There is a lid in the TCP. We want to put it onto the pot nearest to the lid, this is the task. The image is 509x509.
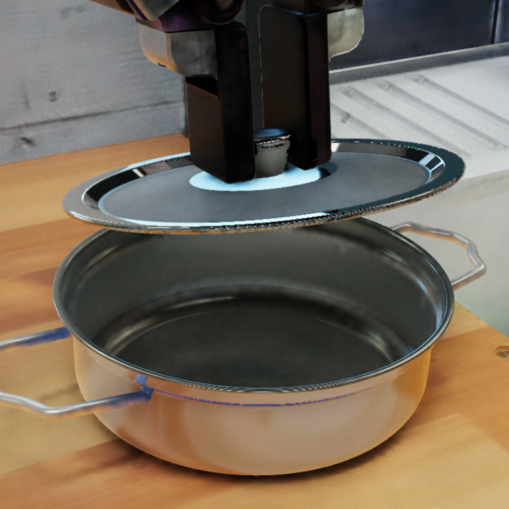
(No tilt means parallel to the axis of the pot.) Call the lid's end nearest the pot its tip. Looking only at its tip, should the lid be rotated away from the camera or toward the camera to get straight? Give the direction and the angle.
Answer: Away from the camera, 12°

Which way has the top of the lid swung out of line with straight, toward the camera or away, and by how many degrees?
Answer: Away from the camera, 12°

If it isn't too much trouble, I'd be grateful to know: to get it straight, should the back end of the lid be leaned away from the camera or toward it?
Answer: Toward

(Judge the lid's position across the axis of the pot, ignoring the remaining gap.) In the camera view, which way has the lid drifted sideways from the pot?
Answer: To the right

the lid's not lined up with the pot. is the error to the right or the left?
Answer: to the right

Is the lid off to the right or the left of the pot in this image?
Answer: The right

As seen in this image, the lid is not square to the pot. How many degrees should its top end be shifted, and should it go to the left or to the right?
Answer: 7 degrees, to the right

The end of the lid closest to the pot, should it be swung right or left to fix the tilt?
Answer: It should be swung left.

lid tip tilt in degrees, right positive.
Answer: 7

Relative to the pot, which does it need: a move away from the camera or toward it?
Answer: toward

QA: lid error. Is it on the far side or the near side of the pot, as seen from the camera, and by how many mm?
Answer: Far side, 6 mm

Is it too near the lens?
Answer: No
